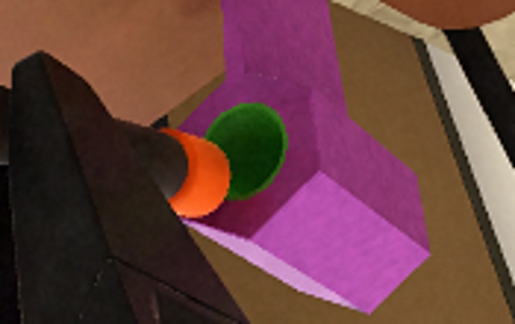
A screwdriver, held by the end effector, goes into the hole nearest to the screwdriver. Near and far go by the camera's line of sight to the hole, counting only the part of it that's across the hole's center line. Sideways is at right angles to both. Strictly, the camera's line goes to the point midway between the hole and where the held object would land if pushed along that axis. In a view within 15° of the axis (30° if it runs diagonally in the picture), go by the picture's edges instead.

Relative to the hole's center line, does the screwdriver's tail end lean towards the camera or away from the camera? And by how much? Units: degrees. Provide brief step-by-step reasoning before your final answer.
Leading end at [199, 178]
10 mm back along its center line: [166, 169]
If it were straight, that would be at [162, 154]
The difference has a component of 10.6 px towards the camera
At about 5.33 px/mm, that's 10.6 / 5.33 = 2.0 mm
Its tail end leans asin(2.0 / 10) = 12° that way, so its leading end points away from the camera
Answer: 12° towards

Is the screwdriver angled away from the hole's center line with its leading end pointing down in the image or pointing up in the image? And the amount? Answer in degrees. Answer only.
8° up

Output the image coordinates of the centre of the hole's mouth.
[241, 150]

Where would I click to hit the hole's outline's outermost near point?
[274, 171]

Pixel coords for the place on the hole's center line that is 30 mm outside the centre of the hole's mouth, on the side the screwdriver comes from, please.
[128, 70]

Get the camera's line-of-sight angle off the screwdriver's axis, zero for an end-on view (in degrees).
29

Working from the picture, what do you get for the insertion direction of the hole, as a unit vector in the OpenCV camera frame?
[0.54, 0.48, 0.69]

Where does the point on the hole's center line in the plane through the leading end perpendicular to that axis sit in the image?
[230, 142]
